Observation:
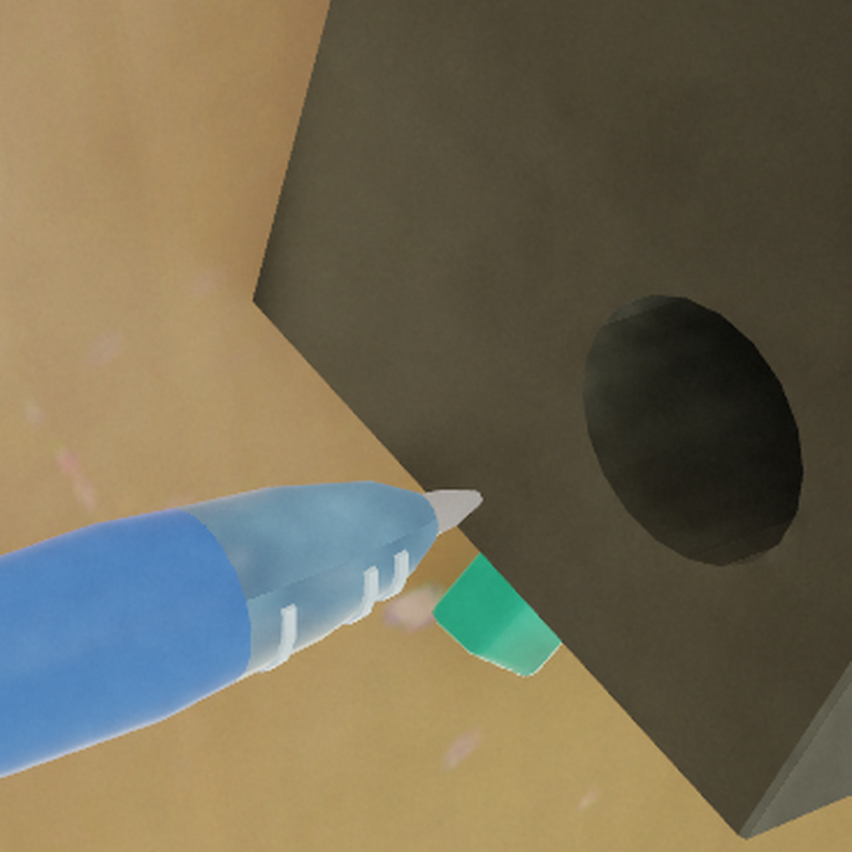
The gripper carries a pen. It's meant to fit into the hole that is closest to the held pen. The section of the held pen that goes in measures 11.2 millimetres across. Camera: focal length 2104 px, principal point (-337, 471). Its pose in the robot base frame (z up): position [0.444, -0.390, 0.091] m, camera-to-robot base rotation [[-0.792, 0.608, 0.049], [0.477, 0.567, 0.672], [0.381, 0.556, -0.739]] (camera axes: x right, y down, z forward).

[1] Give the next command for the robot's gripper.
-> Shift the pen 8.0 mm closer to the camera. Then slide it straight in.

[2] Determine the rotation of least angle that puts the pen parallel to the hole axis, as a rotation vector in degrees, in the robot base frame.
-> [0, 0, 0]

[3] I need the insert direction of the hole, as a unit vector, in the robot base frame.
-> [-0.89, 0.45, 0.00]

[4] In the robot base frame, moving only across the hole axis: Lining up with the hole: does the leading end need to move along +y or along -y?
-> -y

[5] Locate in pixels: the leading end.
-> (477, 497)

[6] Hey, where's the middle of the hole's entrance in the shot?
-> (686, 431)

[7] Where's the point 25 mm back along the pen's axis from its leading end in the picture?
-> (105, 628)

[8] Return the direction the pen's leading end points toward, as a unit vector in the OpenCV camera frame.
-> [0.92, -0.29, 0.25]

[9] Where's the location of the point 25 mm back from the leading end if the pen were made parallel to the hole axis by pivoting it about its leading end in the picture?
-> (107, 629)

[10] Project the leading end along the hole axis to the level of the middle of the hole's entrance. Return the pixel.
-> (594, 455)
